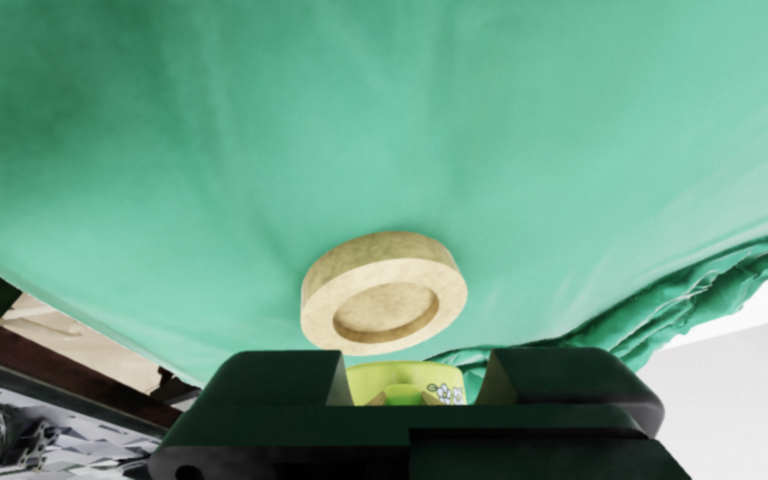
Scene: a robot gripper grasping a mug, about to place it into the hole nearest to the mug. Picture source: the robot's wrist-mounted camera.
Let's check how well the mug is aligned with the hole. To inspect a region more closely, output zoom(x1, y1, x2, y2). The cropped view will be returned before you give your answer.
zoom(290, 200, 520, 430)
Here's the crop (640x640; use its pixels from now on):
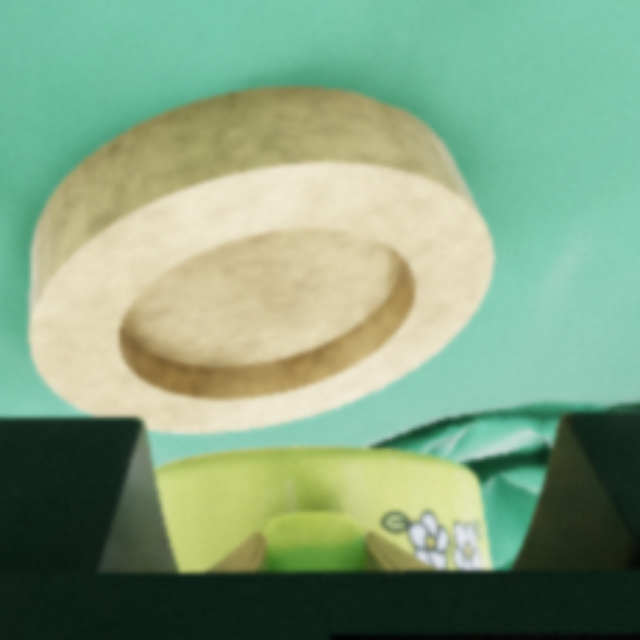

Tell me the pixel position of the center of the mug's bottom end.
(307, 478)

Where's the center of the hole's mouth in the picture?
(271, 324)

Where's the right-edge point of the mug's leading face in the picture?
(474, 475)

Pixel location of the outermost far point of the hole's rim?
(286, 391)

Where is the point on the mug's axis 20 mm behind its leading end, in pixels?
(310, 569)

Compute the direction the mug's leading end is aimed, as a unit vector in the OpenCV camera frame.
[0.00, -0.83, 0.56]

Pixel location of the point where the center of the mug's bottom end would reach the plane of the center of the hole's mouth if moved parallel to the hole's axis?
(270, 316)

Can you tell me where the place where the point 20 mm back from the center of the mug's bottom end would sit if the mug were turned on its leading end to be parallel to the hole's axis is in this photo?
(327, 564)

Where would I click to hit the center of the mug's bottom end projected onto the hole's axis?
(307, 485)

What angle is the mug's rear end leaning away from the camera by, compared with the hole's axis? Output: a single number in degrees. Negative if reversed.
11

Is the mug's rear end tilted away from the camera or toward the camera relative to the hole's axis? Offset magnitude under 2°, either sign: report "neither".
Away

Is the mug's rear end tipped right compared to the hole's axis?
No

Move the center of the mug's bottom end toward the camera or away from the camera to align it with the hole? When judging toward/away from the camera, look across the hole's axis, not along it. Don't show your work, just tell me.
Away

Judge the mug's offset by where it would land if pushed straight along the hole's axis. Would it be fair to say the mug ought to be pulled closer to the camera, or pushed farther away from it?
pushed
